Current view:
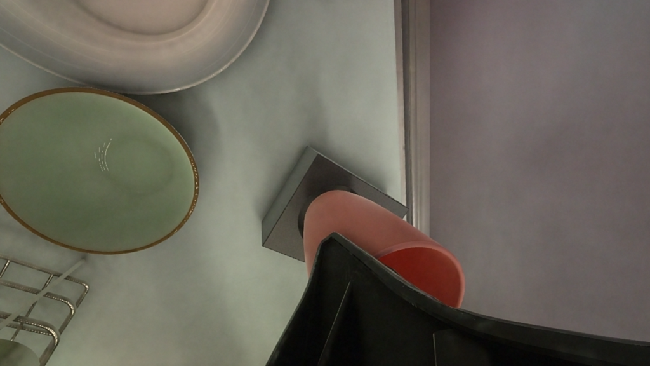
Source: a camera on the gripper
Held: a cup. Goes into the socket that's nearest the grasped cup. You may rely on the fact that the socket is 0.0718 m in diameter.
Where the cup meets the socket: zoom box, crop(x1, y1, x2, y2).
crop(220, 100, 390, 270)
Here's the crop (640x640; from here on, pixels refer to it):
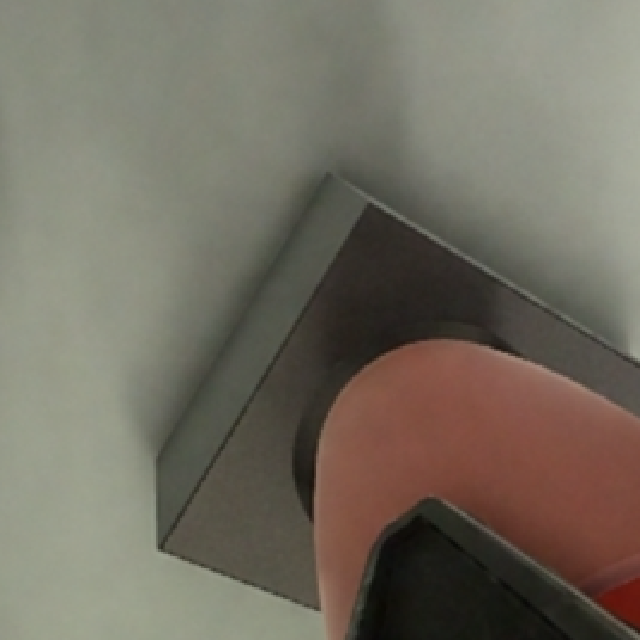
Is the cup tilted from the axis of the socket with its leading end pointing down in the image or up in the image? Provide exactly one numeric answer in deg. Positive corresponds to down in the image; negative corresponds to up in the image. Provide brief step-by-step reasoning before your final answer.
Leading end at (428, 443)
30 mm back along its center line: (471, 506)
If it were straight, that would be at (471, 504)
The difference has a component of 1.8 px down in the image
At about 4.27 px/mm, that's 1.8 / 4.27 = 0.4 mm
Its tail end leans asin(0.4 / 30) = 1° that way, so its leading end points up in the image
Final answer: -1
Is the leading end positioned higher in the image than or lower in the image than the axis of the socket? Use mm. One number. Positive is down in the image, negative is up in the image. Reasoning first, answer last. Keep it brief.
Leading end at (428, 443), socket at (426, 449)
Gap along the axis ≈ 20.8 mm
Pushed straight in, it lands at (404, 409)
Its miss has a component of 42.7 px up in the image
Scale that way ≈ 3.45 px/mm
Offset = 42.7 / 3.45 = 12.4 mm
Final answer: -12.4
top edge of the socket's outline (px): (427, 321)
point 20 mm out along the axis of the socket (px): (450, 484)
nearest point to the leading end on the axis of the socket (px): (451, 486)
